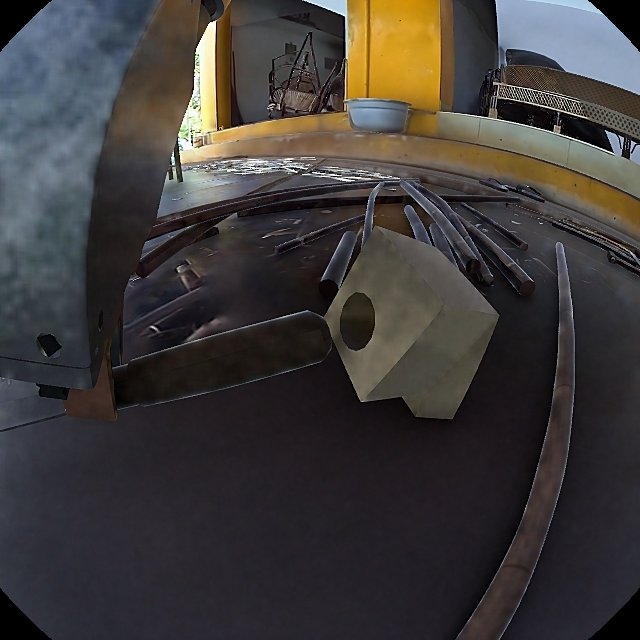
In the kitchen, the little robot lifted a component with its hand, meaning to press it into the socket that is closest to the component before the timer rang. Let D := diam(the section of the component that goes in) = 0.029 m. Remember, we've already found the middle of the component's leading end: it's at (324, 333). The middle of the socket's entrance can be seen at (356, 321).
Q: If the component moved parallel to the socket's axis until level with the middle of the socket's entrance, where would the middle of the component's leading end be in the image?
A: (346, 334)
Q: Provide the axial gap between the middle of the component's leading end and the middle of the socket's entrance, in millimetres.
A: 14 mm
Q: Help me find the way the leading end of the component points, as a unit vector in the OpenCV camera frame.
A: [0.92, -0.24, 0.31]
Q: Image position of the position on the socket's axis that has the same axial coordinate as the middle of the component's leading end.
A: (333, 319)
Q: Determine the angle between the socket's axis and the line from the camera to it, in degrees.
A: 53 deg
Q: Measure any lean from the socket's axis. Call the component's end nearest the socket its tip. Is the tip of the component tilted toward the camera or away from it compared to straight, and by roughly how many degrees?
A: Toward the camera, 11°
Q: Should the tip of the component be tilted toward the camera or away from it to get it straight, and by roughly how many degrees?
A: Away from the camera, 11°
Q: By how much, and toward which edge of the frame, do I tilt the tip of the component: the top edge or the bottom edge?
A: 18° toward the bottom edge
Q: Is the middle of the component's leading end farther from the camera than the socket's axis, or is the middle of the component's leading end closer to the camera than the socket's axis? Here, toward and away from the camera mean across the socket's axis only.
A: Farther
